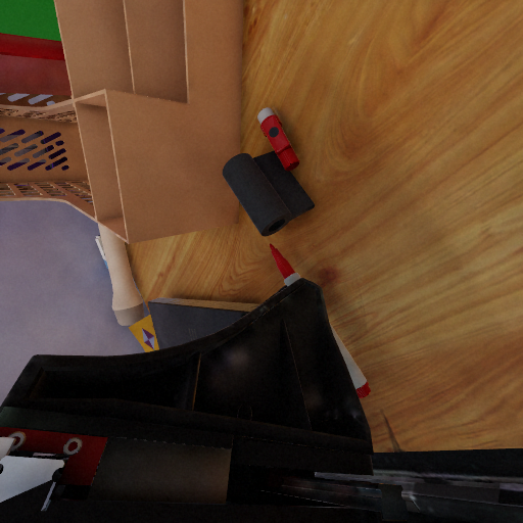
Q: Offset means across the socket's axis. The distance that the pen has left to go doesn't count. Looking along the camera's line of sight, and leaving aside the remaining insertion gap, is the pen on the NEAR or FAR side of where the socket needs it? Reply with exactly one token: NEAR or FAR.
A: FAR
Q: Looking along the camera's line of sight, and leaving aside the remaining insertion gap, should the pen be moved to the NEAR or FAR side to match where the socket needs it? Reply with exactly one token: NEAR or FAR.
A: NEAR
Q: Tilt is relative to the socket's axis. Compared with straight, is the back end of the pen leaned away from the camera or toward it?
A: Toward the camera
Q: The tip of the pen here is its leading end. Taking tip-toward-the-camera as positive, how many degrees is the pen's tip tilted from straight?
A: -2 degrees
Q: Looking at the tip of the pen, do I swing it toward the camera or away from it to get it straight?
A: Toward
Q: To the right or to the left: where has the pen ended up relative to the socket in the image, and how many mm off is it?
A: To the left, 9.7 mm
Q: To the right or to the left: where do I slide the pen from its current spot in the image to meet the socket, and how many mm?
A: To the right, 9.7 mm
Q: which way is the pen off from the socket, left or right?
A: left
